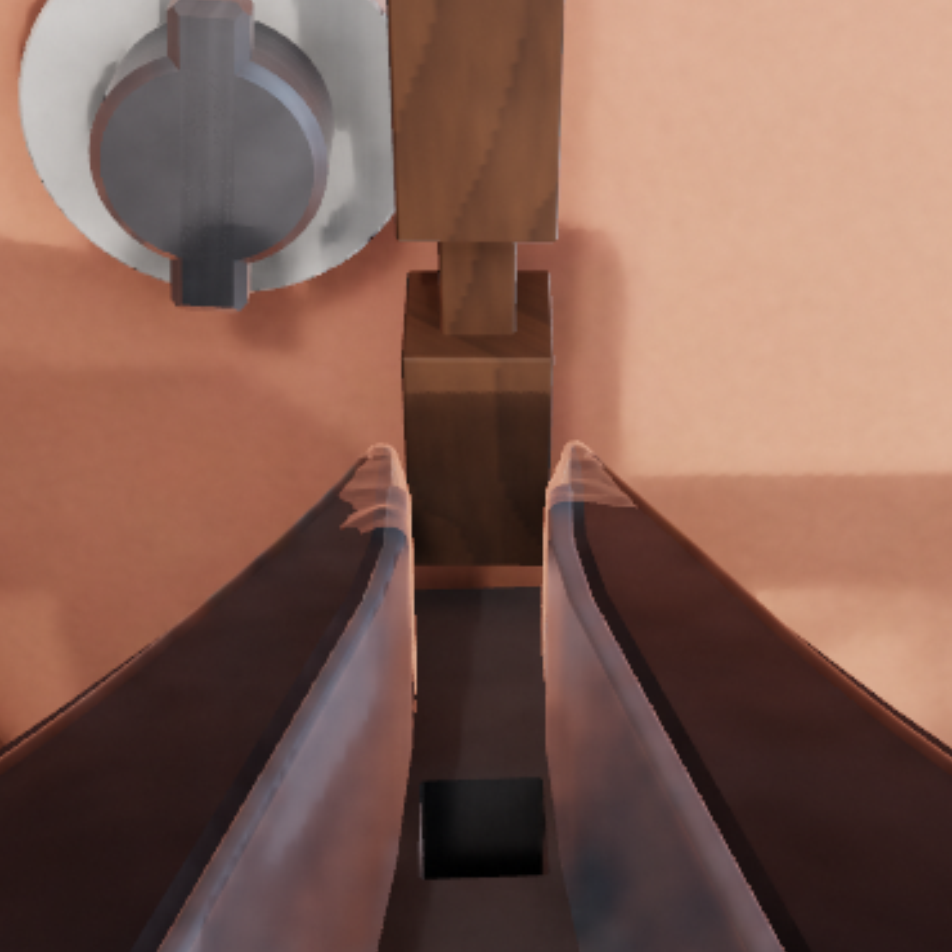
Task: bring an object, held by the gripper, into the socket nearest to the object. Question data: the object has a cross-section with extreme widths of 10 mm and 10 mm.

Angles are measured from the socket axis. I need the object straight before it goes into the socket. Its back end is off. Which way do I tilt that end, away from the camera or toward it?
Away from the camera.
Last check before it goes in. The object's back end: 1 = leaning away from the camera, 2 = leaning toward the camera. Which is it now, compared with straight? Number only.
2
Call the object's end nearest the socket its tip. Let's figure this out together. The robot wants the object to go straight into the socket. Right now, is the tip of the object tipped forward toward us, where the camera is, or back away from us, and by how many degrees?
Back away from us, 7 degrees.
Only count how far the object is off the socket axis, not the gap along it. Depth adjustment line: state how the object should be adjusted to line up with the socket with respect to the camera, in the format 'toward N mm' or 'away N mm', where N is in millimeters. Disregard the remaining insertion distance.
away 2 mm
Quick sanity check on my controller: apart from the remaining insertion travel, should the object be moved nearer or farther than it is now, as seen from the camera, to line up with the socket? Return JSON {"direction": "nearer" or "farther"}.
{"direction": "farther"}
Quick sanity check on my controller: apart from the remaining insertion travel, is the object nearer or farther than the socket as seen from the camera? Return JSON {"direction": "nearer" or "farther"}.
{"direction": "nearer"}
